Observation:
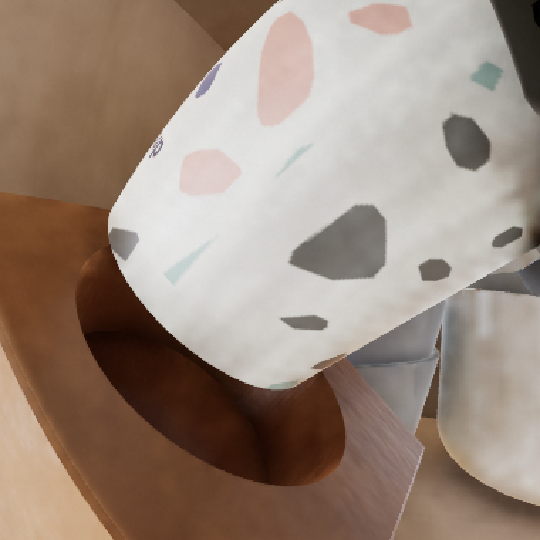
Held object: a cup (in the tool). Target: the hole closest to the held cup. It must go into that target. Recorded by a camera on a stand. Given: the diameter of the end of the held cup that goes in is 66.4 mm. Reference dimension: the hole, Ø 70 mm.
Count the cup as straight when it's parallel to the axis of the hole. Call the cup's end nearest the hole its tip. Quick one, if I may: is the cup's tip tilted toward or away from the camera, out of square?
Away
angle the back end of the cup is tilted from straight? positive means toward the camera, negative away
+2°
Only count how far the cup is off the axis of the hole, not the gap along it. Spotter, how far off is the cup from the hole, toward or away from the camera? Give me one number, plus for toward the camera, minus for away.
-9.3 mm
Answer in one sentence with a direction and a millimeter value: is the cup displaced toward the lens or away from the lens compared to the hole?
It is displaced 9.3 mm away from the lens.
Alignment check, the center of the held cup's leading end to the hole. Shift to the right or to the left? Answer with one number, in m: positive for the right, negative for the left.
0.0106
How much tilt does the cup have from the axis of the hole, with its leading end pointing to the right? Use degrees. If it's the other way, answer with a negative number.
-6
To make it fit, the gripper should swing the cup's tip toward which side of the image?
Right
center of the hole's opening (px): [228, 344]
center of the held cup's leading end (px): [217, 282]
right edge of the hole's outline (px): [346, 436]
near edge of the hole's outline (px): [172, 443]
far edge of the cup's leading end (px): [247, 256]
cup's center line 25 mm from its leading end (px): [298, 207]
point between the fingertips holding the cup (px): [442, 134]
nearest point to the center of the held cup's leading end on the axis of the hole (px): [244, 325]
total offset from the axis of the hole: 0.0142 m
